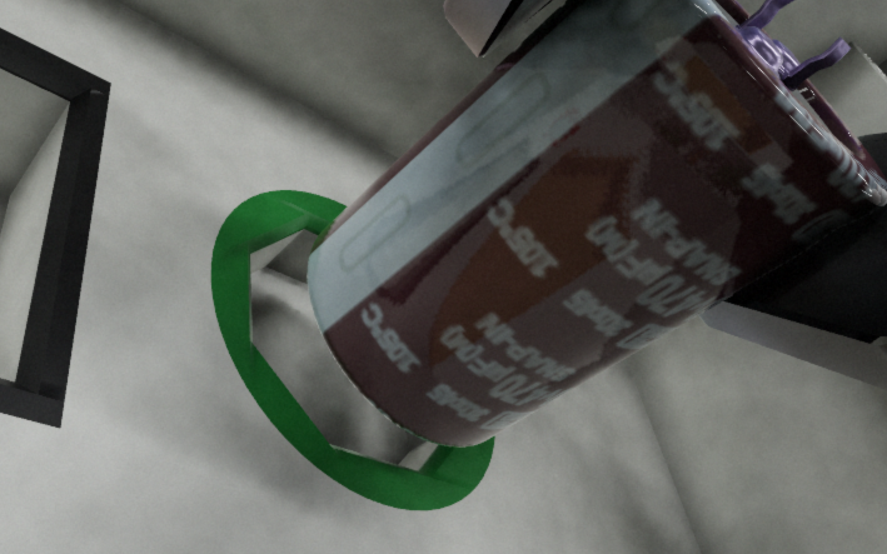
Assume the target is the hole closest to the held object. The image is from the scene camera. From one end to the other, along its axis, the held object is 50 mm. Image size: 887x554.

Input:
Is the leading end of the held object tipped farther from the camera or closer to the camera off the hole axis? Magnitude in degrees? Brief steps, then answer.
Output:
If it were straight, the held object would be seen about 57° from end-on
It's seen about 58° from end-on
Its rear end leans 58 - 57 = 1° farther from the camera, so its leading end points closer to the camera
=> Closer, 1°
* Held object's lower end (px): (403, 331)
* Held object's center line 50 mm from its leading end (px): (816, 20)
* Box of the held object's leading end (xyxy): [300, 226, 496, 452]
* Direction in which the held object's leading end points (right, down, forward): [-0.60, 0.55, 0.57]
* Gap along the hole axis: 4.9 mm
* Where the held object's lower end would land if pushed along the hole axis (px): (376, 352)
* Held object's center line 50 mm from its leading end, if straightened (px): (816, 21)
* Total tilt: 1°
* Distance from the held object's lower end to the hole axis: 2.6 mm
